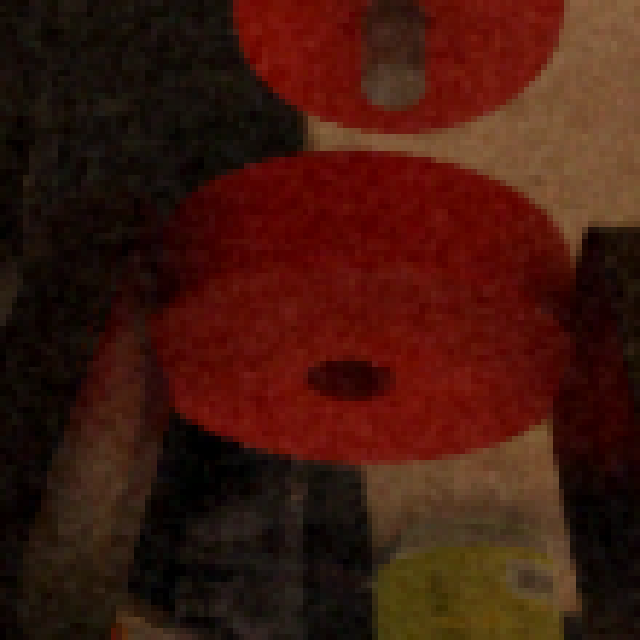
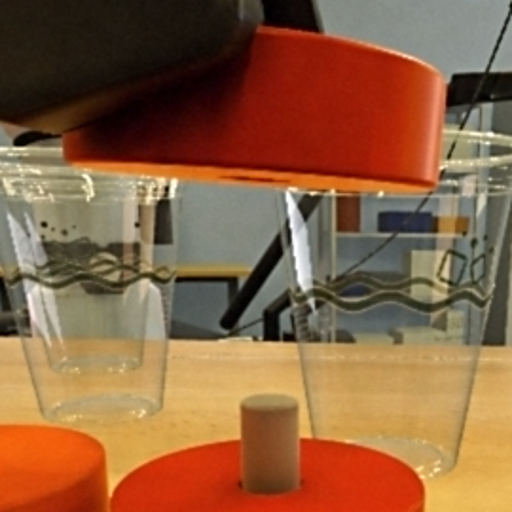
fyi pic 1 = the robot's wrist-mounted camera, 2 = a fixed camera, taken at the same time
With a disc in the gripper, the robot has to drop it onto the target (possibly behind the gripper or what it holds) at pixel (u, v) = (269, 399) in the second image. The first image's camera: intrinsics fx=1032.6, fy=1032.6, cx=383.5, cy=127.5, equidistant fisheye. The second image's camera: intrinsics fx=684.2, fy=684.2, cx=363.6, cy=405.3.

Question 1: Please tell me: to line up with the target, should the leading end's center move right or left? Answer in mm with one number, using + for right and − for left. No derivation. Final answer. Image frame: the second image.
1
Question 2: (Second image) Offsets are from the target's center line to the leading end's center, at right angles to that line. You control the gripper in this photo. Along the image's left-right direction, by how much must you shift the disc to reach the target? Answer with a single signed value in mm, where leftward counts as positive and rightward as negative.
-1 mm
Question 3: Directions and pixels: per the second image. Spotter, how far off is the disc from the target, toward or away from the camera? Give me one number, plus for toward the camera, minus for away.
+3 mm
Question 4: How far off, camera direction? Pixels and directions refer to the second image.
3 mm too close to the camera.
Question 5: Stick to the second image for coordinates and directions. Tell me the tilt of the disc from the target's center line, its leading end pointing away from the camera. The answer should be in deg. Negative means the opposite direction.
1.4
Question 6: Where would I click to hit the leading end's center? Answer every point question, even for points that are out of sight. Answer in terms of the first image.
(362, 279)
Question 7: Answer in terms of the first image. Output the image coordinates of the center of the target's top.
(393, 88)
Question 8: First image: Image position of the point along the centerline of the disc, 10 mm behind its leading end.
(358, 380)
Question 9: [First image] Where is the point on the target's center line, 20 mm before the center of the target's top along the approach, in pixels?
(393, 244)
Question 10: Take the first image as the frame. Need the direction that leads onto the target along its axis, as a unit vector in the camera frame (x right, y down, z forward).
[0.01, -0.73, 0.69]
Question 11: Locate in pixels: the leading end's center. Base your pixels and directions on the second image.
(258, 180)
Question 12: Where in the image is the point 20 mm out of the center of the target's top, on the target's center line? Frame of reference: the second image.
(265, 219)
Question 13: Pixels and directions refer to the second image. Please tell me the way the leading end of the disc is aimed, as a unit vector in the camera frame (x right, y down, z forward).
[-0.06, 0.96, 0.27]
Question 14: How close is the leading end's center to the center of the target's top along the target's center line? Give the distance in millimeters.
24 mm
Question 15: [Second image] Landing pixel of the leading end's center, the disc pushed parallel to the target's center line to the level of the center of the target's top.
(263, 405)
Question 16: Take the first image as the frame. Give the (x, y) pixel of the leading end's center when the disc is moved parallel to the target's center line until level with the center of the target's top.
(367, 87)
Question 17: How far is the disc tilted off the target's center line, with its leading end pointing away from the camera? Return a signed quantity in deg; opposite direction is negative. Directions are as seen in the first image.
-2.8
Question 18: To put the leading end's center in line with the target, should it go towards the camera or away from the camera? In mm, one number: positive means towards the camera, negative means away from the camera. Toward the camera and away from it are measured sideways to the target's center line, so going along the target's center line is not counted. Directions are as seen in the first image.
0
